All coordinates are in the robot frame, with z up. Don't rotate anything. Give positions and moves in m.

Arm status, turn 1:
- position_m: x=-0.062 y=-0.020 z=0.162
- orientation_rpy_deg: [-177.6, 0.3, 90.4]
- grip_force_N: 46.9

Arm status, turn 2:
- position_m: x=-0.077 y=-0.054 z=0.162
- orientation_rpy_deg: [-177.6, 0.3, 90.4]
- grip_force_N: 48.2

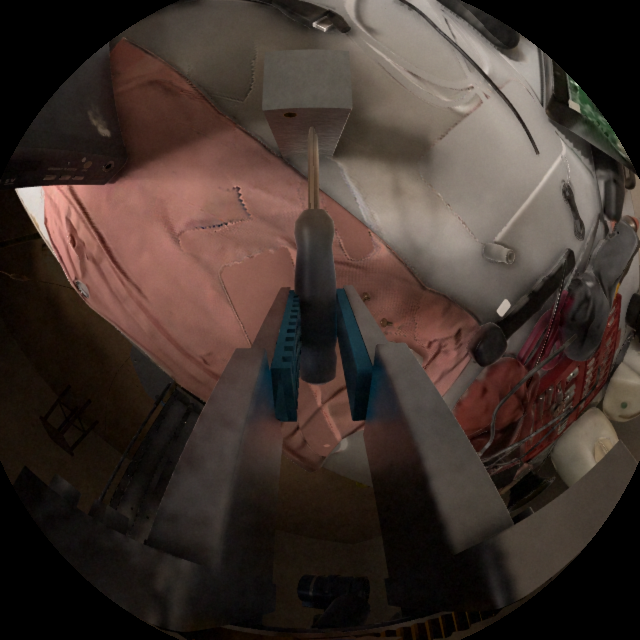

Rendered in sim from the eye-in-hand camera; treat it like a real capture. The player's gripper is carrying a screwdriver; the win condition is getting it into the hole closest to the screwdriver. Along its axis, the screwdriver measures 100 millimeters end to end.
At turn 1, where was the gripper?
x=-0.062 y=-0.020 z=0.162
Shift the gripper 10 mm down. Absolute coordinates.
x=-0.077 y=-0.054 z=0.152
